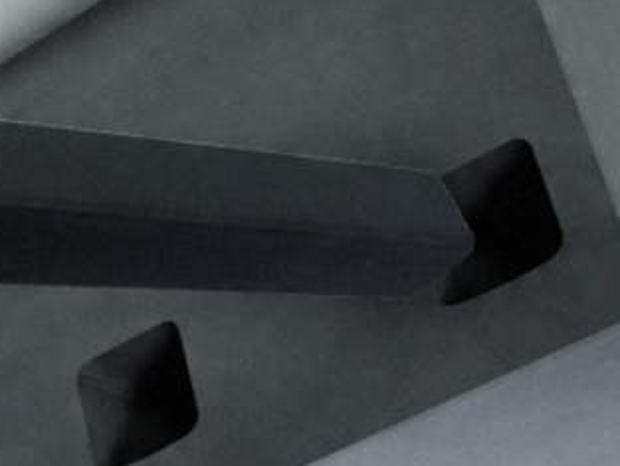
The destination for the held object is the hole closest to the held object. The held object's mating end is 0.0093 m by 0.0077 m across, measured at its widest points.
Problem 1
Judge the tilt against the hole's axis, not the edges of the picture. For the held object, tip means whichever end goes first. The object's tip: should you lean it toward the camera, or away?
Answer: toward
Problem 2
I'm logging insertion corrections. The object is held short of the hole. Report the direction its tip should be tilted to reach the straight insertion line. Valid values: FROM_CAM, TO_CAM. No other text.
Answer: TO_CAM
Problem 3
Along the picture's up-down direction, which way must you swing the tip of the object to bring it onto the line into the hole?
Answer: Downward
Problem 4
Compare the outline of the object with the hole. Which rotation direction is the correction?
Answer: Clockwise
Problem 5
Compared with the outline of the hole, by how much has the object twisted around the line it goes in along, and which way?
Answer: Anticlockwise, 7°.
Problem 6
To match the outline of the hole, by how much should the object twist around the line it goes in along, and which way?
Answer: Clockwise, 7°.
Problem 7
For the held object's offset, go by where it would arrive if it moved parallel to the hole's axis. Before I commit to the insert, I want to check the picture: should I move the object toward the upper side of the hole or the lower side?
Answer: Move it toward the upper side in the picture.
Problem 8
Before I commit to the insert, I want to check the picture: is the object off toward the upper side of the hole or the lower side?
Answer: It's off toward the lower side in the picture.
